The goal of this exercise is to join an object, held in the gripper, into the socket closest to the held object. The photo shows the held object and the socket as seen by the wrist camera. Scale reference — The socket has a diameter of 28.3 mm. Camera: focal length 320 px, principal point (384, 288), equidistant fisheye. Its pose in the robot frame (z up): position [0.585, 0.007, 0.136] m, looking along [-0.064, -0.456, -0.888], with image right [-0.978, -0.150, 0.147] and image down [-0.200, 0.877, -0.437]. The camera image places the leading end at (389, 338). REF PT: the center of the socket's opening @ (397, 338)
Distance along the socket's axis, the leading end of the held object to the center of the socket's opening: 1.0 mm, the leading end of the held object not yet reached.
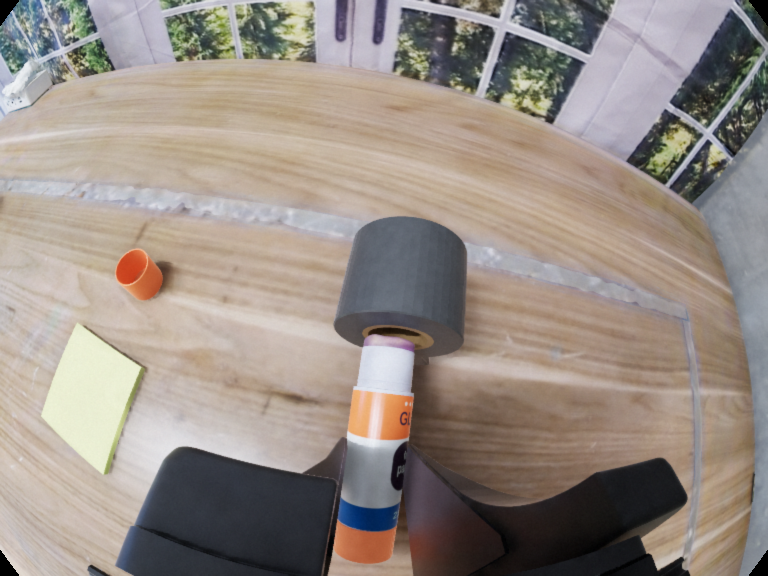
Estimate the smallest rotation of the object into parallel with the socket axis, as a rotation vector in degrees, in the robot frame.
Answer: [7, 0, -3]
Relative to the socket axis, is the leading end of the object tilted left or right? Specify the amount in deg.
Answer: 2° left
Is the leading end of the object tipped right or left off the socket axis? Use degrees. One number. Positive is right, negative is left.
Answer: -2
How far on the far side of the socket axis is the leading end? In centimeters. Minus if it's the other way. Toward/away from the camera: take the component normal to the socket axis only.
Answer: -0.08
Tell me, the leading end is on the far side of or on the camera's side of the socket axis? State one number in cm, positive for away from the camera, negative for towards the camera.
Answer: -0.08
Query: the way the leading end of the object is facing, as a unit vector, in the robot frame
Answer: [0.05, -0.99, 0.13]
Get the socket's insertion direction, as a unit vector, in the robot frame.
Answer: [0.00, -1.00, 0.00]
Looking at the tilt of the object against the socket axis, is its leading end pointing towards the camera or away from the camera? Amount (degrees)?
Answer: 8° towards
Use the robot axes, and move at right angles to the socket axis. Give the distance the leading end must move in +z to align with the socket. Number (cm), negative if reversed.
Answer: -0.04
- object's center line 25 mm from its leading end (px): (383, 392)
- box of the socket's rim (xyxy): [368, 327, 427, 348]
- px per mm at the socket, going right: 2.1
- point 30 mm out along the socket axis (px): (388, 401)
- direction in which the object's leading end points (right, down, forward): [0.12, -0.93, 0.34]
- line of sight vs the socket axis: 71°
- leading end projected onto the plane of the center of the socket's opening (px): (390, 336)
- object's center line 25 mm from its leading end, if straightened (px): (381, 391)
